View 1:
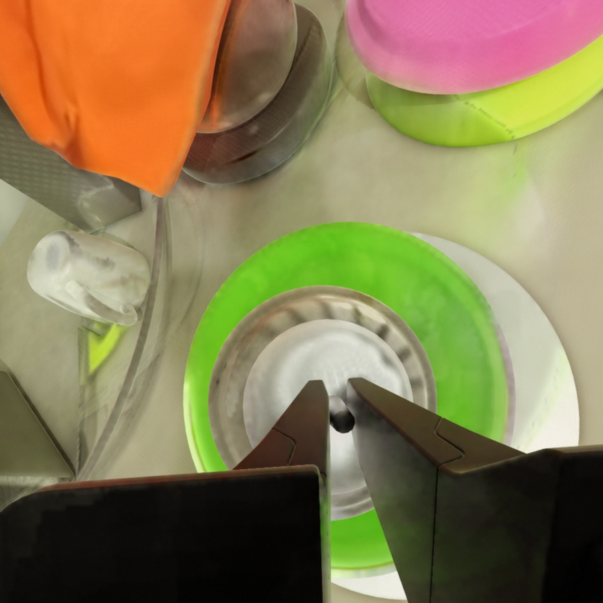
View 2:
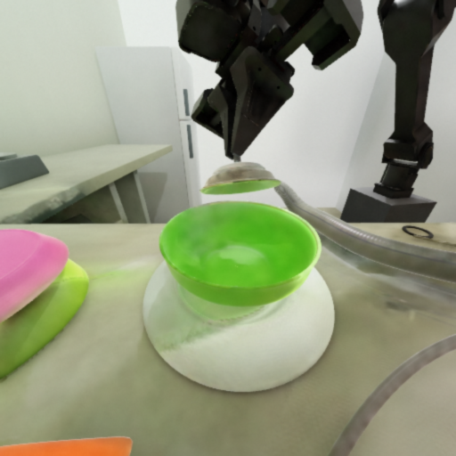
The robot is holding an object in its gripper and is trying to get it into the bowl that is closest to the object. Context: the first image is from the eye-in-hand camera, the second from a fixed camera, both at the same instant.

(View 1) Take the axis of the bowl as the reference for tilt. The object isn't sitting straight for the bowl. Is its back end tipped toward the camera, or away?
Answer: Toward

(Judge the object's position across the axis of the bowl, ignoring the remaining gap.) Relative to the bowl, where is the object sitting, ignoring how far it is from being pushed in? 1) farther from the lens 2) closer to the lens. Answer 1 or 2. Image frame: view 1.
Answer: 2

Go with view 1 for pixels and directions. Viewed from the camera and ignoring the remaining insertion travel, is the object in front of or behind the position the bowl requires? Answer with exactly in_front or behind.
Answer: in_front

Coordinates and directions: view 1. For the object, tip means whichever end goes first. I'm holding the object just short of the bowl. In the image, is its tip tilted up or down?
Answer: Up

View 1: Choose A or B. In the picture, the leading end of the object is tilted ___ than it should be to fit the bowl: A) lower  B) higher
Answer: B
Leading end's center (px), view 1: [323, 398]
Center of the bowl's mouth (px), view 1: [321, 379]
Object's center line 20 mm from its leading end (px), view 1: [330, 406]
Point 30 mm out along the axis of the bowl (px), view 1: [295, 373]
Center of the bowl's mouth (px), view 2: [238, 229]
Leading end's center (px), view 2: [239, 189]
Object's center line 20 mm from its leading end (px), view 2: [238, 169]
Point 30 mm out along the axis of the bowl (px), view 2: [239, 202]
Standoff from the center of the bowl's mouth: 38 mm
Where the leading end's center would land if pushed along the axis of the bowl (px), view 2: [238, 221]
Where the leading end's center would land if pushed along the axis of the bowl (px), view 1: [351, 401]

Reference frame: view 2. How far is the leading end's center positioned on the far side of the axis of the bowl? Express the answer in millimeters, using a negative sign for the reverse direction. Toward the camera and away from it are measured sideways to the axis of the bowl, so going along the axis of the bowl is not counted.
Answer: 18

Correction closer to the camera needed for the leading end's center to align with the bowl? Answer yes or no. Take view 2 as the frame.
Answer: Yes
